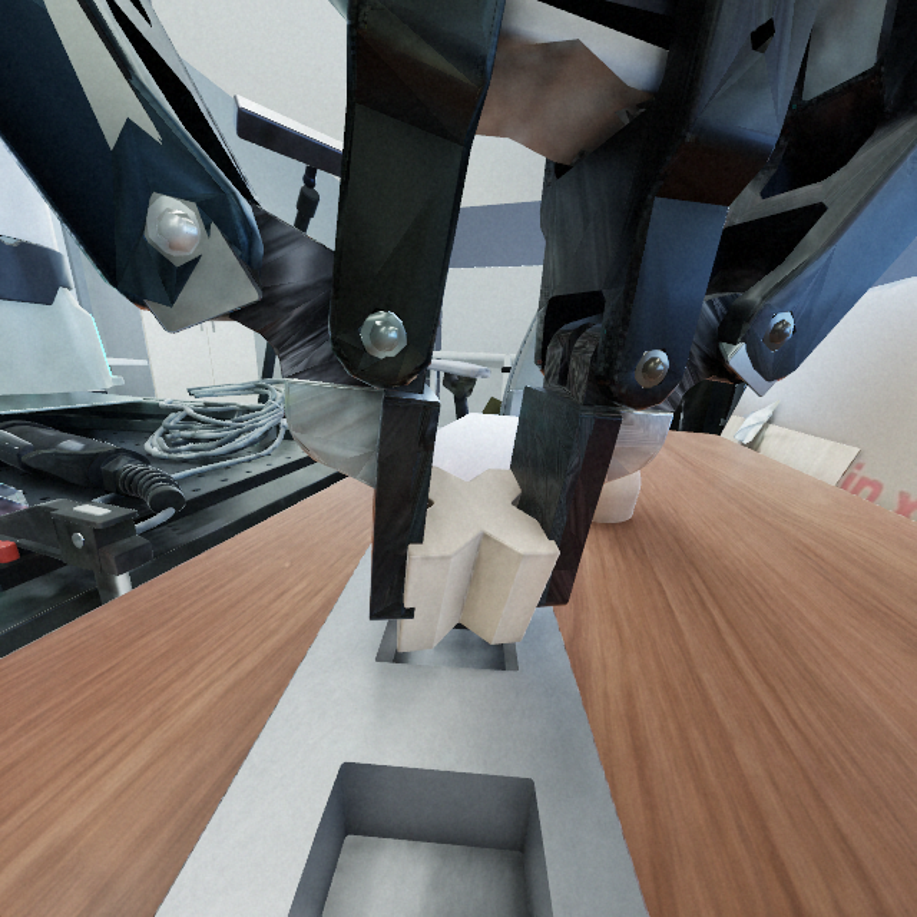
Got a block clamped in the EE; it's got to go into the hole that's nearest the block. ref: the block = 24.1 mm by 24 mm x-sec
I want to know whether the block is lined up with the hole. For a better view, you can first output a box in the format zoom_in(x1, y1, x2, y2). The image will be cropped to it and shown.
zoom_in(290, 410, 640, 760)
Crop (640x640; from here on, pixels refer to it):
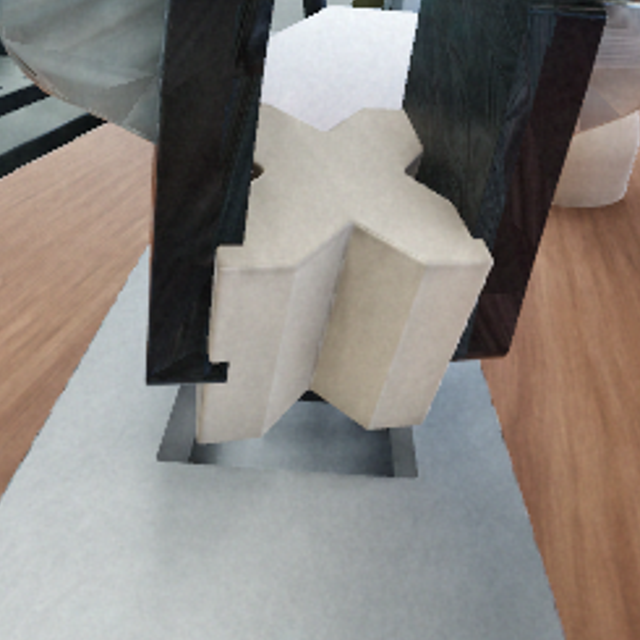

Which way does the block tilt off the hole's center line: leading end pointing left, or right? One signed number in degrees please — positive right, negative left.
-7
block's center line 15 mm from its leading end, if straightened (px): (304, 220)
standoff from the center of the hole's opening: 5.4 mm
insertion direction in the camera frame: [-0.05, 0.96, 0.27]
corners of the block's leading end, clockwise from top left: (193, 260), (370, 258), (425, 429), (196, 446)

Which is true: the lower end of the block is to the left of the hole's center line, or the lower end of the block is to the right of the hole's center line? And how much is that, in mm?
0.1 mm right

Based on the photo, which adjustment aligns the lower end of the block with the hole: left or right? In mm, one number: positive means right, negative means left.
-0.1
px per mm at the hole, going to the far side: 5.9

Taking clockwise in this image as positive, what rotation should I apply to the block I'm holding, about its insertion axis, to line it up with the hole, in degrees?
+14°

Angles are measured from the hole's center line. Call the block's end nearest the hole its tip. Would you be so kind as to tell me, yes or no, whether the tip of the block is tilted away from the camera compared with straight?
Yes
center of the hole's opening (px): (295, 377)
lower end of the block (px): (298, 336)
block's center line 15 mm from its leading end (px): (319, 244)

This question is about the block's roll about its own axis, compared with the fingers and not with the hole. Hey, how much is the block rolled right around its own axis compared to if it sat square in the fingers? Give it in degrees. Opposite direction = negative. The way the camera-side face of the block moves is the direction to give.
-1

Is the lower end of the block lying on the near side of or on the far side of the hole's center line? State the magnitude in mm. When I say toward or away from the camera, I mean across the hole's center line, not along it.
0.4 mm to the far side
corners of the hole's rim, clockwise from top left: (207, 304), (396, 317), (419, 482), (154, 460)
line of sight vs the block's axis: 38°
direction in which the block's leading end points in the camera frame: [-0.16, 0.84, 0.51]
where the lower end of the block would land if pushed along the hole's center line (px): (296, 375)
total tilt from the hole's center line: 17°
